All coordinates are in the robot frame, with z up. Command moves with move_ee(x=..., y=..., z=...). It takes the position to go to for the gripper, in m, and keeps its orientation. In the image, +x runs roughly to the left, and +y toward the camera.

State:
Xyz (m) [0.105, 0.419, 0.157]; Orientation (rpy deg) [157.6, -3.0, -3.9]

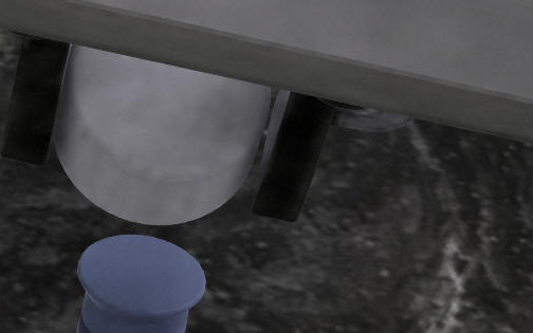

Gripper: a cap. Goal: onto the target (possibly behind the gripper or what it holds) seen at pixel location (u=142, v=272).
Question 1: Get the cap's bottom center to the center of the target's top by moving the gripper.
move_ee(x=0.103, y=0.419, z=0.130)
